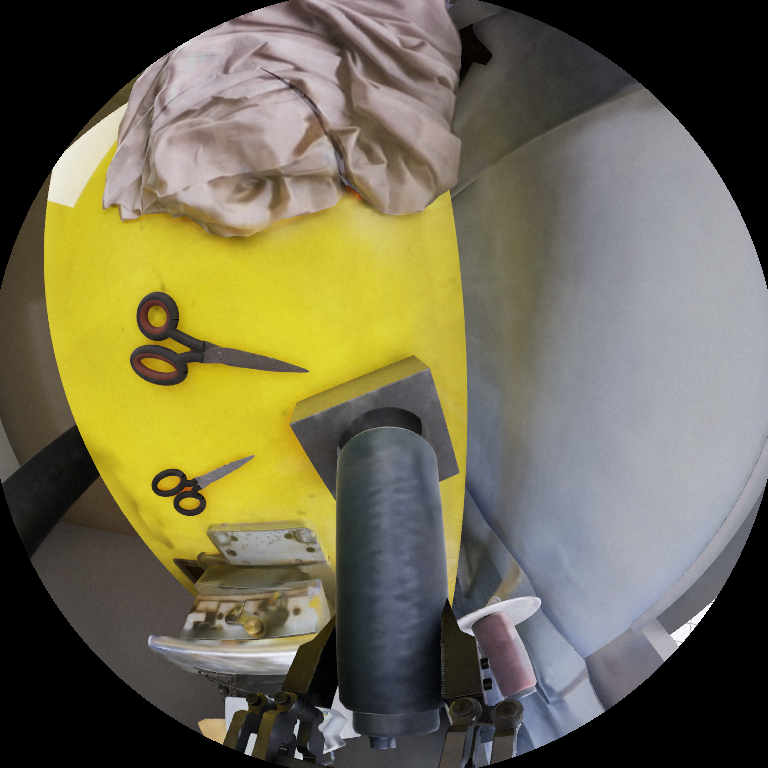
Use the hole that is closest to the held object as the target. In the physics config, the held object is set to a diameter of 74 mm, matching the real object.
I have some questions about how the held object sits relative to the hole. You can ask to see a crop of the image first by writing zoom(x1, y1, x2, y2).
zoom(260, 280, 720, 740)
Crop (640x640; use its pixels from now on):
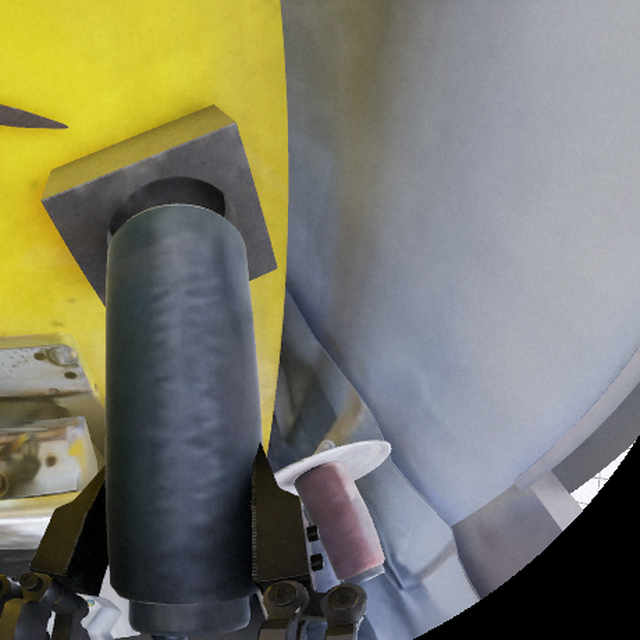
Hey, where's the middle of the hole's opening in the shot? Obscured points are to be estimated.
(174, 238)
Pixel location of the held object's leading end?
(176, 254)
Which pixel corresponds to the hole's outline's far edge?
(189, 285)
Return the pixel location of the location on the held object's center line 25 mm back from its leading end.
(178, 289)
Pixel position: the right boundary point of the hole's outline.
(237, 218)
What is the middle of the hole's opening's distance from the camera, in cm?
22.1 cm
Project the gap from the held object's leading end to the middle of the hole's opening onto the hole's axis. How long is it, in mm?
16.1 mm
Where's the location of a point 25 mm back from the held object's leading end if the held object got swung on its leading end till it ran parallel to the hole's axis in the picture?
(185, 282)
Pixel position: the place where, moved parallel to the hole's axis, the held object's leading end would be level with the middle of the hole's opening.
(172, 238)
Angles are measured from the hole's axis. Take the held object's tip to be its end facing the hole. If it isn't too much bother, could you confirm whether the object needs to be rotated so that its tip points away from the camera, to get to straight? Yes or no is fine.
Yes
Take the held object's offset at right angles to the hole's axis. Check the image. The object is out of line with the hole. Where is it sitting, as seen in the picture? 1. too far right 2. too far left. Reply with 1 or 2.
2
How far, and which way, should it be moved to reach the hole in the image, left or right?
1.4 mm right
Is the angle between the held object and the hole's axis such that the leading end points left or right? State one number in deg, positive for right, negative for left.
10
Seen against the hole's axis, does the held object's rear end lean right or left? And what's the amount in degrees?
10 degrees left
